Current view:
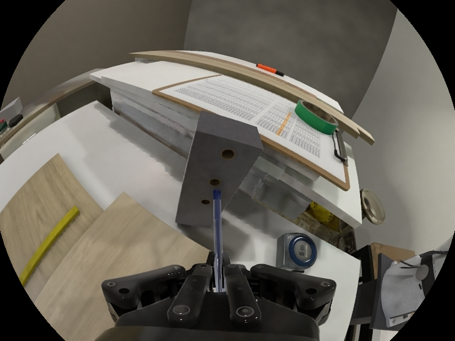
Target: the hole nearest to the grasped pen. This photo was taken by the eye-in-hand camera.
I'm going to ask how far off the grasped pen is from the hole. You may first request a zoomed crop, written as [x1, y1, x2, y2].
[160, 150, 260, 250]
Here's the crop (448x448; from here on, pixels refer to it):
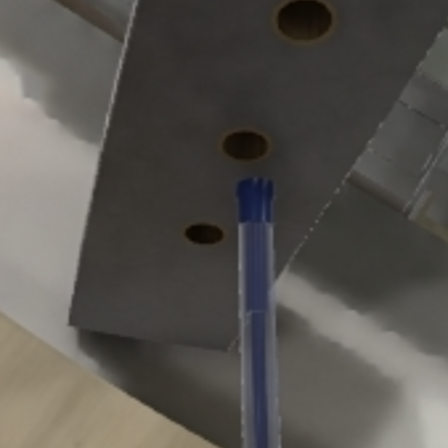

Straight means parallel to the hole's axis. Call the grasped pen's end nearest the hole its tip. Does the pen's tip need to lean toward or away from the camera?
It needs to lean away from the camera.

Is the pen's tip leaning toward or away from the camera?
It's leaning toward the camera.

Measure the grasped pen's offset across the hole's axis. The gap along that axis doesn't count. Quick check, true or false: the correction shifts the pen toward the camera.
True

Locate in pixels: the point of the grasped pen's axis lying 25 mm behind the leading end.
[257, 290]

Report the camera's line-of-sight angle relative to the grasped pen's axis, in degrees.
69

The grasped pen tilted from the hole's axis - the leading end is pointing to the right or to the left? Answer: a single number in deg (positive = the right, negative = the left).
-2

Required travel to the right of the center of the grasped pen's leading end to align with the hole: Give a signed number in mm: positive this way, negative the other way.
-2.4

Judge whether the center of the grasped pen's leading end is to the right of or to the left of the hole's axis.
Right

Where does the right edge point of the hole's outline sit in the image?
[268, 146]

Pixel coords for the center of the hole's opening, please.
[245, 146]

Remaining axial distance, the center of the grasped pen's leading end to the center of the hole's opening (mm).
5.7 mm

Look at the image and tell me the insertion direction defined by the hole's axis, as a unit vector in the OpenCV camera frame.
[-0.03, -0.72, 0.69]

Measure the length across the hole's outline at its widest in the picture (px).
47

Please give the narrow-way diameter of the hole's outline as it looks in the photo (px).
29

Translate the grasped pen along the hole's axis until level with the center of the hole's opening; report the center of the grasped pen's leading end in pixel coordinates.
[255, 165]
